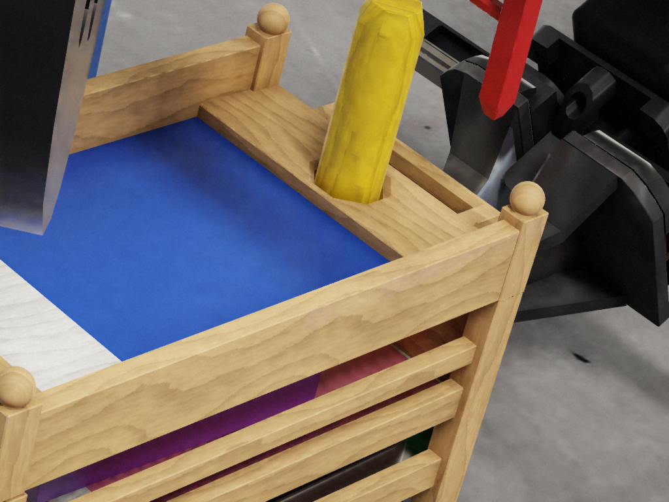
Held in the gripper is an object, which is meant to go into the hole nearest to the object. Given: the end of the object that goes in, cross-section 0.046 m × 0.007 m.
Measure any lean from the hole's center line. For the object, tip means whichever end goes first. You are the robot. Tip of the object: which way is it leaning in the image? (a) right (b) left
a
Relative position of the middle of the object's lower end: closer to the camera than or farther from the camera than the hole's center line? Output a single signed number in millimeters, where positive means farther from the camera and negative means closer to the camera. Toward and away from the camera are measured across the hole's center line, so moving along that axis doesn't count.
-4.2
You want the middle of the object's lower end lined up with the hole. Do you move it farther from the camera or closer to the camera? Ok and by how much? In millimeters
4.2 mm farther
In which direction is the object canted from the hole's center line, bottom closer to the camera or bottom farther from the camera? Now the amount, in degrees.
7 degrees farther
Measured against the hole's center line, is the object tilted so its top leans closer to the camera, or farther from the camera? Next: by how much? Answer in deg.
7 degrees closer
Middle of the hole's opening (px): [403, 160]
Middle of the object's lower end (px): [439, 75]
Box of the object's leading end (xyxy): [374, 30, 505, 122]
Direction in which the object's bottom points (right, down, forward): [-0.17, 0.76, 0.63]
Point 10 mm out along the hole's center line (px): [412, 129]
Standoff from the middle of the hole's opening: 30.1 mm
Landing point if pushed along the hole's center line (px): [412, 171]
